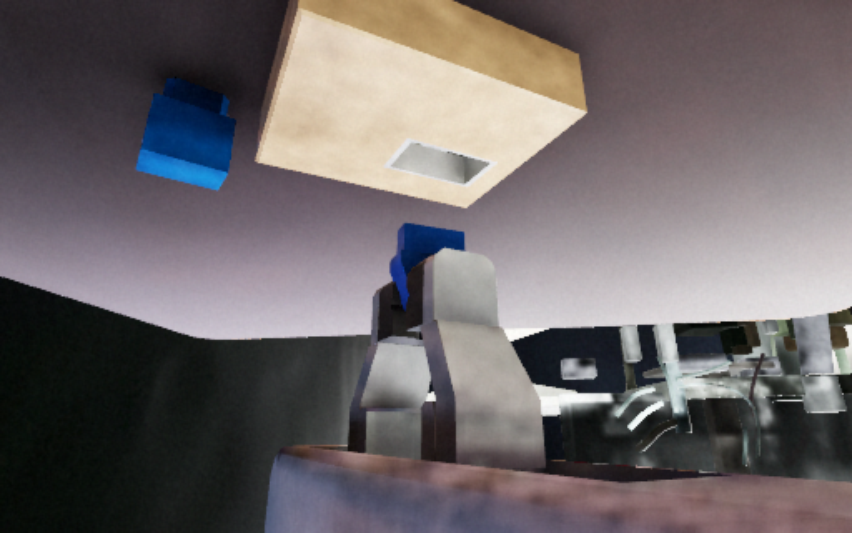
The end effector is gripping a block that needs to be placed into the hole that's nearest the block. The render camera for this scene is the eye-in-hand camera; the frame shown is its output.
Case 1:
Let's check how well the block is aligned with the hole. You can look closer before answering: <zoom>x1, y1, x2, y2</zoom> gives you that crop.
<zoom>330, 120, 530, 320</zoom>
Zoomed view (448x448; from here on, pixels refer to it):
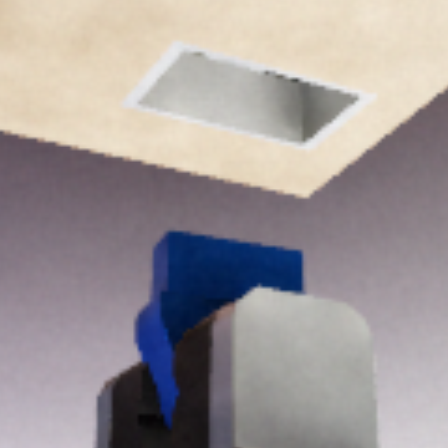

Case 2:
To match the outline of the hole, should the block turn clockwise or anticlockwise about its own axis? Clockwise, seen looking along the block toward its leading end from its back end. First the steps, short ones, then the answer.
Across its leading end, its midline runs from (159, 239) to (293, 260)
Matched to the hole, that would run from (162, 236) to (289, 263)
So it's rolled about 7° anticlockwise
=> clockwise

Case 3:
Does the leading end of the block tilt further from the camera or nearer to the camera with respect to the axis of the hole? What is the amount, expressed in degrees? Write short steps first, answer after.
If it were straight, the block would be seen about 67° from end-on
It's seen about 66° from end-on
Its back end leans 67 - 66 = 1° nearer to the camera, so its leading end points further from the camera
=> further, 1°
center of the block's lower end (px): (227, 250)
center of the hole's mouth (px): (248, 100)
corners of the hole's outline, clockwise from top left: (181, 47), (362, 96), (305, 145), (135, 104)
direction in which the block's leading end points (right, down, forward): [0.01, -0.94, 0.34]
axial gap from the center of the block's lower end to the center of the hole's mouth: 21.1 mm
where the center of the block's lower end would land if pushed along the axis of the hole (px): (225, 103)
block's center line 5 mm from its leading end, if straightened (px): (228, 287)
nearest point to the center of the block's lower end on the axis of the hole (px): (251, 247)
